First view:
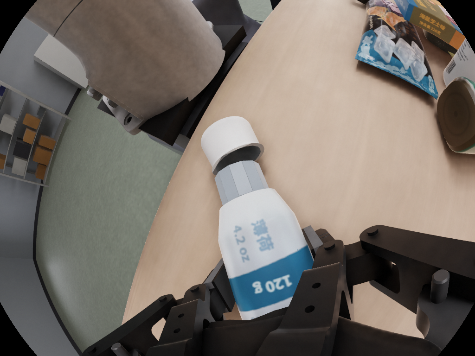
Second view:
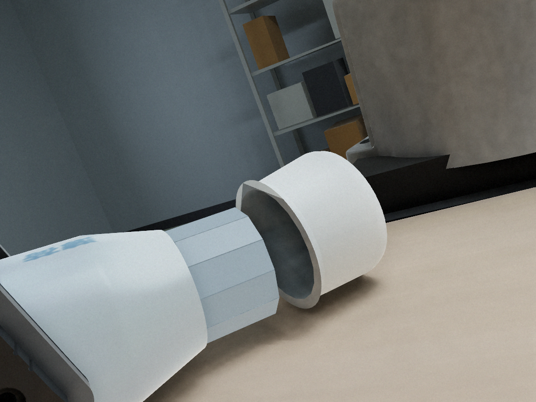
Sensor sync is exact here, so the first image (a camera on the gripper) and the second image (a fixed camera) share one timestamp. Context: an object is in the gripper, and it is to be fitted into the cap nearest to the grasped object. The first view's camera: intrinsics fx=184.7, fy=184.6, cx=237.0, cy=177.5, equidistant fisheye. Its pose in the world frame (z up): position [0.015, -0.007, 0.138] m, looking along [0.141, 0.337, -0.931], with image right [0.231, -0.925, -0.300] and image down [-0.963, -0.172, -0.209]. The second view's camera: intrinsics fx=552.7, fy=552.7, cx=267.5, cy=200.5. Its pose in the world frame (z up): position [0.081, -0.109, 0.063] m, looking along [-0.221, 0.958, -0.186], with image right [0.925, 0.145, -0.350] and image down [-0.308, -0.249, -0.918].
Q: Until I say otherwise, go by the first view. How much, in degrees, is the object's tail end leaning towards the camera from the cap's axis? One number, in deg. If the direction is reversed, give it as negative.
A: 5
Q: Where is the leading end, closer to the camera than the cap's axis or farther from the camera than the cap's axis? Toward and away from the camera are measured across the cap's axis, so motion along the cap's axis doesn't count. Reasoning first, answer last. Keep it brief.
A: The first view: leading end at (237, 173), cap at (238, 161)
The second view: leading end at (251, 261), cap at (275, 245)
Let g be the gap along the axis, d the offset away from the first view's camera, and s the offset to the right in the first view
s ≈ -4.8 mm
In the first view it looks 7.2 mm out along the axis: 0.92 g + 0.4 d + 0.01 s = 7.2
In the second view it looks 0.9 mm across the axis (down is positive): 0.9 d + 0.43 s = 0.9
Solving: g = 6.4 mm, d = 3.3 mm
So: Farther
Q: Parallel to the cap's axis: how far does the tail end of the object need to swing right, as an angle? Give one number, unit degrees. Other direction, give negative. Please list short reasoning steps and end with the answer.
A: Leading end at (237, 173)
50 mm back along its center line: (262, 242)
If it were straight, that would be at (269, 239)
The difference has a component of 7.8 px left
At about 1.59 px/mm, that's 7.8 / 1.59 = 4.9 mm
Its tail end leans asin(4.9 / 50) = 6° that way, so its leading end points right
So: 6
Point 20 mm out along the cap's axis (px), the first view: (251, 185)
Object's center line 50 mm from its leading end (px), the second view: (75, 328)
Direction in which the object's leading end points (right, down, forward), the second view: [0.87, -0.29, 0.39]
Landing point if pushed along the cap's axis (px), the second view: (269, 251)
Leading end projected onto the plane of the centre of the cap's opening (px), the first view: (233, 165)
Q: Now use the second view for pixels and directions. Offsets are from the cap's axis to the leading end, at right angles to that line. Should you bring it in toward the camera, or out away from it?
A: In toward the camera
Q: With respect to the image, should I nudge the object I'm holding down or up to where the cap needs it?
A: up
